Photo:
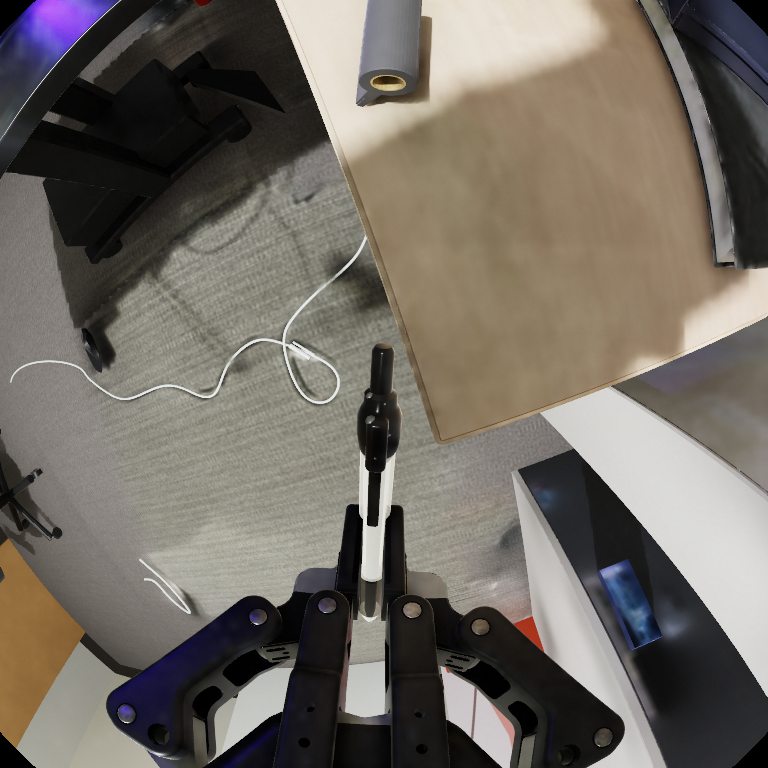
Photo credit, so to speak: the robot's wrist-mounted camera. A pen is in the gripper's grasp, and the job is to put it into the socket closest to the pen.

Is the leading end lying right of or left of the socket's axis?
Right

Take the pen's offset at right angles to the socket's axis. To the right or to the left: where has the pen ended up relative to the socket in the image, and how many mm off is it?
To the right, 3.2 mm

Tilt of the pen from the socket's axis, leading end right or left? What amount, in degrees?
1 degree left

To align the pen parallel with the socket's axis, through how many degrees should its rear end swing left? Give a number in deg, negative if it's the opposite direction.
1

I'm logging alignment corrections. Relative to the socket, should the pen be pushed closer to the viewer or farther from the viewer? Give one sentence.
It should be pushed closer to the viewer.

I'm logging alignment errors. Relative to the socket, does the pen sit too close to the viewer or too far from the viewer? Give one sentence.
It sits too far from the viewer.

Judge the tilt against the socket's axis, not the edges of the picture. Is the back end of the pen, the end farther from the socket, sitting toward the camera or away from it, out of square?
Away from it

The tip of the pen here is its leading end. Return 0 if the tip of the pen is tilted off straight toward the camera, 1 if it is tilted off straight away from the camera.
0

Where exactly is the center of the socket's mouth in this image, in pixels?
(388, 83)

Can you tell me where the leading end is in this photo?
(383, 345)

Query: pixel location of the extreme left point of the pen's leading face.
(371, 344)

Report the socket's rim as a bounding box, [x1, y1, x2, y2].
[372, 75, 403, 90]

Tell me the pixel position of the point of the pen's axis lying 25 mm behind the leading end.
(379, 426)

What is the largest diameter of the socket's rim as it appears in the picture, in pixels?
32

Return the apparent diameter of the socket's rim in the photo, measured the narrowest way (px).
14

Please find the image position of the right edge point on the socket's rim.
(403, 84)

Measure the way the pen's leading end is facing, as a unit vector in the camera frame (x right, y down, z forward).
[0.05, -0.90, -0.43]

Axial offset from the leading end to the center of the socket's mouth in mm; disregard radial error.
71.4 mm

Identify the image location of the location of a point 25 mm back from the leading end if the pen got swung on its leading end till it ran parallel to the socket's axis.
(378, 432)

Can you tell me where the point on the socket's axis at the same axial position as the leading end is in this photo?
(371, 345)

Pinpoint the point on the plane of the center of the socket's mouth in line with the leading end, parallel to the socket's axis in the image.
(400, 85)

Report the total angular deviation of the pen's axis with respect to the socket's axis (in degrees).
8
